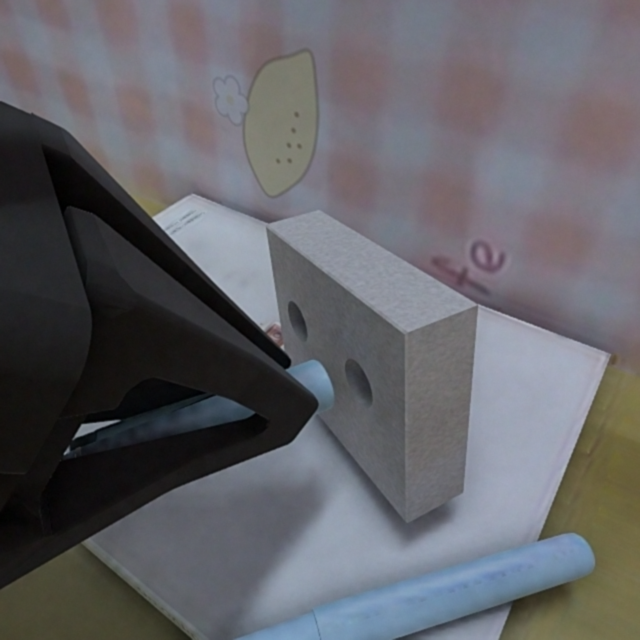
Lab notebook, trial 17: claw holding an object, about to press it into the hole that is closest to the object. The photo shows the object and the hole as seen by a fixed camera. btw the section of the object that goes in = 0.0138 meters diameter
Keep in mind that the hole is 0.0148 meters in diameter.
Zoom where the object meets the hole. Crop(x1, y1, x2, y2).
crop(220, 250, 460, 490)
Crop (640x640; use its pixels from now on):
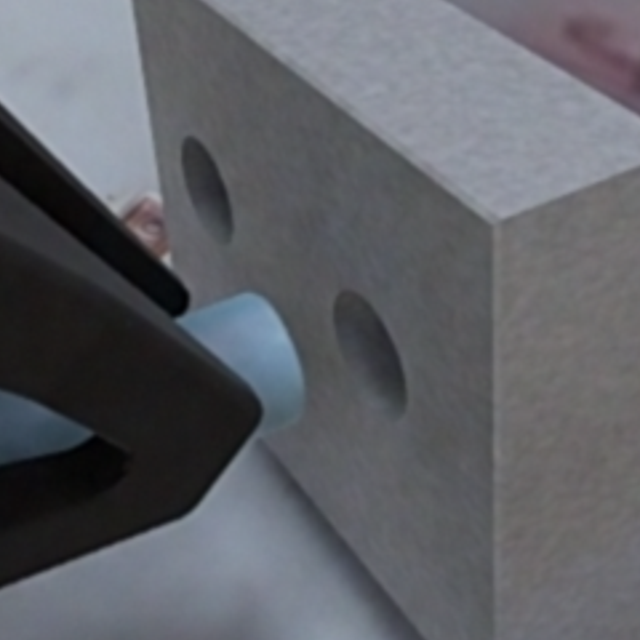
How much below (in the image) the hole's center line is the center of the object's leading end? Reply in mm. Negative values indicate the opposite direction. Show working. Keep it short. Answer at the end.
Leading end at (274, 355), hole at (368, 355)
Gap along the axis ≈ 11.3 mm
Pushed straight in, it lands at (371, 316)
Its miss has a component of 35.3 px toward the top of the picture
Scale that way ≈ 9.66 px/mm
Offset = 35.3 / 9.66 = 3.7 mm
Final answer: -3.7
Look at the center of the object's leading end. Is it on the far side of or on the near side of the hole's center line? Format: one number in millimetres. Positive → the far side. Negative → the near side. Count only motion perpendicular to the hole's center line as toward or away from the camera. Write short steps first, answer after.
Leading end at (274, 355), hole at (368, 355)
Gap along the axis ≈ 11.3 mm
Pushed straight in, it lands at (371, 316)
Its miss has a component of 17.5 px to the near side
Scale that way ≈ 3.67 px/mm
Offset = 17.5 / 3.67 = 4.8 mm
Final answer: -4.8
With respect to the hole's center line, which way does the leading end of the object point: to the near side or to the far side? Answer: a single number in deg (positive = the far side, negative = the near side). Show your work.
Leading end at (274, 355)
20 mm back along its center line: (89, 428)
If it were straight, that would be at (90, 430)
The difference has a component of 0.6 px to the far side
At about 2.02 px/mm, that's 0.6 / 2.02 = 0.3 mm
Its tail end leans asin(0.3 / 20) = 1° that way, so its leading end points to the near side
Final answer: -1
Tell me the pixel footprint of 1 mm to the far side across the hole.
3.6
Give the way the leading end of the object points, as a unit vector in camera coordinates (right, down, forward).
[0.89, -0.31, 0.34]
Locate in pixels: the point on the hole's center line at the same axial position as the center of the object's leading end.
(274, 394)
